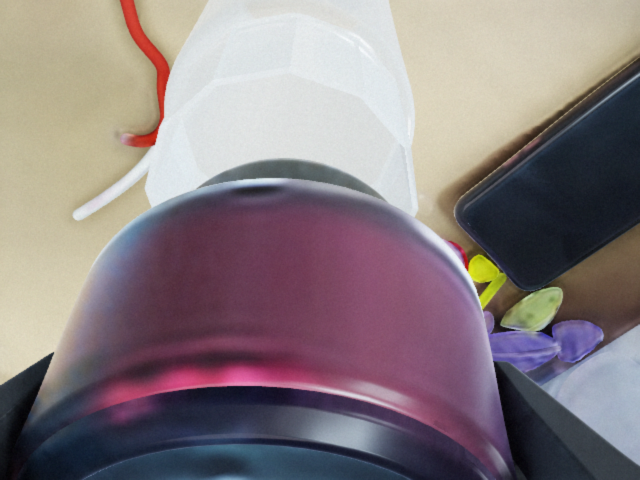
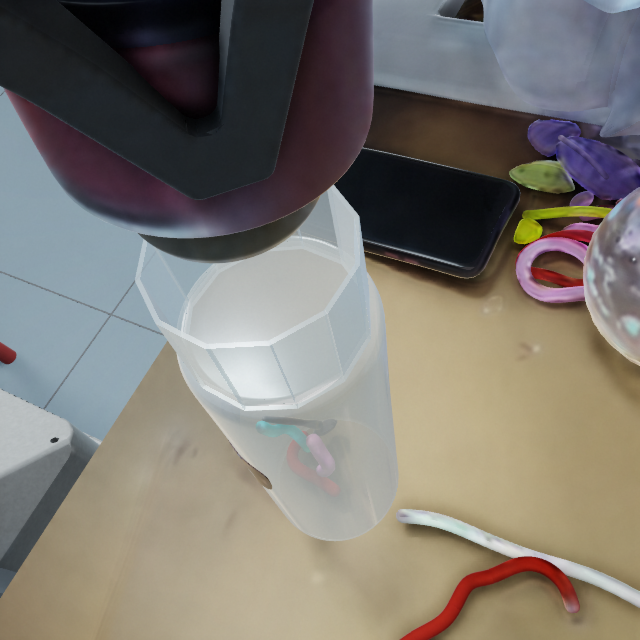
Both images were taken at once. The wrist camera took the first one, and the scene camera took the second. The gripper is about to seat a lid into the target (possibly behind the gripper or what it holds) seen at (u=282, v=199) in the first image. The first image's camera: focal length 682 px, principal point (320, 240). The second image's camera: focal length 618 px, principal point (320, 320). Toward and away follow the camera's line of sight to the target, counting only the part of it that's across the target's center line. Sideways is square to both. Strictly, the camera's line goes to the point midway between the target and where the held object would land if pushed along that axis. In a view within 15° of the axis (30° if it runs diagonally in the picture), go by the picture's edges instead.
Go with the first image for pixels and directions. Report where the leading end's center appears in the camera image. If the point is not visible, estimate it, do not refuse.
(290, 249)

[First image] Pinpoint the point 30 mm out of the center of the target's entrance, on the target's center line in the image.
(273, 279)

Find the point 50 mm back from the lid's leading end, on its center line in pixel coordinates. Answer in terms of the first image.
(271, 467)

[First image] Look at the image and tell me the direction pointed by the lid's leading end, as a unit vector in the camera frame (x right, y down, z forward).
[0.02, -0.63, 0.78]

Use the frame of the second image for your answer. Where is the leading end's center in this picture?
(226, 190)

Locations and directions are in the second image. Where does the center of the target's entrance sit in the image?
(247, 248)

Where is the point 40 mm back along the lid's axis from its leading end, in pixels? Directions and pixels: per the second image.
(186, 40)

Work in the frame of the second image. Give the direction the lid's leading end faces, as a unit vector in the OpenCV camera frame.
[0.06, 0.53, 0.85]

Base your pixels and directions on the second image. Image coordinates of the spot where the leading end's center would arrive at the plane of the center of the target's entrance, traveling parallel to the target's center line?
(246, 240)

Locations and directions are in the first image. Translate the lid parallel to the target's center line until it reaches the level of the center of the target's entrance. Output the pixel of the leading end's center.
(294, 200)

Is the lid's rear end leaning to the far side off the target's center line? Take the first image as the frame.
Yes

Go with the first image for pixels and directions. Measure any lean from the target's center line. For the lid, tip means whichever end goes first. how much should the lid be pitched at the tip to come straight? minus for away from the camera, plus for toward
-5°

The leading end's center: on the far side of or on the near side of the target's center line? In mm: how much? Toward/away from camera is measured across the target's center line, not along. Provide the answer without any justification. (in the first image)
Far side, 0.1 mm

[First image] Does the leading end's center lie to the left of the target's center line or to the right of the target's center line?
Right

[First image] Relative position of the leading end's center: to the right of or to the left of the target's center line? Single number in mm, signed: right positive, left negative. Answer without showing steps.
2.9
